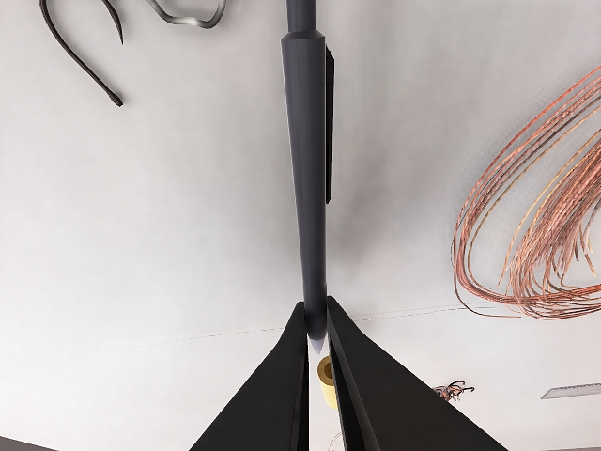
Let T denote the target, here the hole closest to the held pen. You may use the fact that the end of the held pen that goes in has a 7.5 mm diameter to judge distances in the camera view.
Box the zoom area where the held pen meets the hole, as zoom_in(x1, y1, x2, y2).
zoom_in(280, 300, 380, 400)
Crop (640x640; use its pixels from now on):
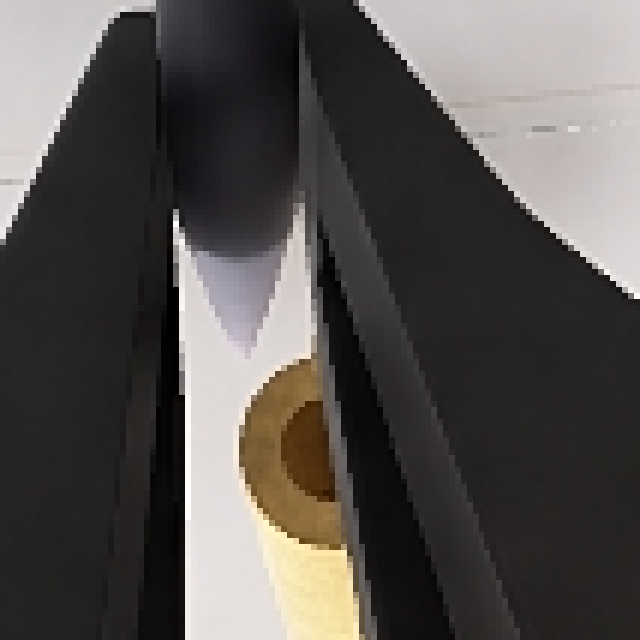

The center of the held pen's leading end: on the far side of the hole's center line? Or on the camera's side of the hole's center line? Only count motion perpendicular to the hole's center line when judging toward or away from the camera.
Far side

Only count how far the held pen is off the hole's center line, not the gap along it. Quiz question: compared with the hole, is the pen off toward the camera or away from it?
Away from it

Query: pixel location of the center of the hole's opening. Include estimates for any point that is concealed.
(329,448)

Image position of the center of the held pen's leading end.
(243,355)

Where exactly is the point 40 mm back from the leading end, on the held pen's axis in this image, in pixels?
(234,83)

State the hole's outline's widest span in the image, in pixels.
106 px

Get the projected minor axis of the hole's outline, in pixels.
96 px

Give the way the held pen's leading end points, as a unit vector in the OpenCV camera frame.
[0.06, 0.77, 0.64]

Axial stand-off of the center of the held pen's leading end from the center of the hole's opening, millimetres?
15 mm

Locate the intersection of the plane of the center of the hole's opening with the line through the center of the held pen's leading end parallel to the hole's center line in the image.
(262,428)
